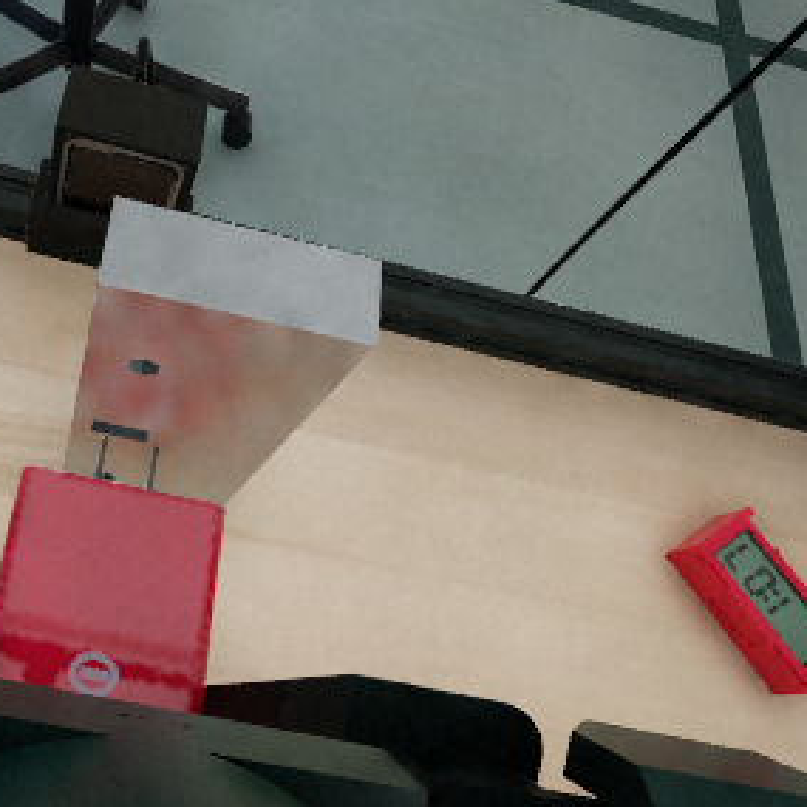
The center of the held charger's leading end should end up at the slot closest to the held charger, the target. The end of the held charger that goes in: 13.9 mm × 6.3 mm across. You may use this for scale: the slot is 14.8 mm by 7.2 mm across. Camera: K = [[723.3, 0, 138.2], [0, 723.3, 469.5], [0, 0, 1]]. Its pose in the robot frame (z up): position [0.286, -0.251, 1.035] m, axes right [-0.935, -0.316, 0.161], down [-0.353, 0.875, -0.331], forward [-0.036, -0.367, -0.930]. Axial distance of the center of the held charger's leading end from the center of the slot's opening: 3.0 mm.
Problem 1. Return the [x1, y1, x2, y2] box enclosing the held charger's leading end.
[101, 433, 159, 454]
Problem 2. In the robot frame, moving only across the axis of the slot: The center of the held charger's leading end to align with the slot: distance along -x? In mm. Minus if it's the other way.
-2.9
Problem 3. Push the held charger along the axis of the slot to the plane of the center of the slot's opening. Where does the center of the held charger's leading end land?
[131, 433]
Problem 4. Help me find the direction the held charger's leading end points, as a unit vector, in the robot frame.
[0.16, -0.99, -0.03]
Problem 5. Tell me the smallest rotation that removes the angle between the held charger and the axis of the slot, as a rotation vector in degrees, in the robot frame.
[-2, 0, 1]
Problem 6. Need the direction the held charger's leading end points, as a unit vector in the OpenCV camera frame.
[0.16, -0.91, 0.39]
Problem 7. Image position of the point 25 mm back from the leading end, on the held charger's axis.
[112, 538]
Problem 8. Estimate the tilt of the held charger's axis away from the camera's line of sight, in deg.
65
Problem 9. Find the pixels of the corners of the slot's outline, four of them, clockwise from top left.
[93, 419], [151, 431], [146, 442], [90, 430]
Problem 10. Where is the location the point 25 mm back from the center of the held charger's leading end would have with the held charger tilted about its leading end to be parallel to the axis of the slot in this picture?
[113, 539]
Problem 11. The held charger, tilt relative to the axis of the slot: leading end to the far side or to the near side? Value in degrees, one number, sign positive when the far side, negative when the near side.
2
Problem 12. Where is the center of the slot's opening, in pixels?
[120, 431]
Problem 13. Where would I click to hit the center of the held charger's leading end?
[129, 444]
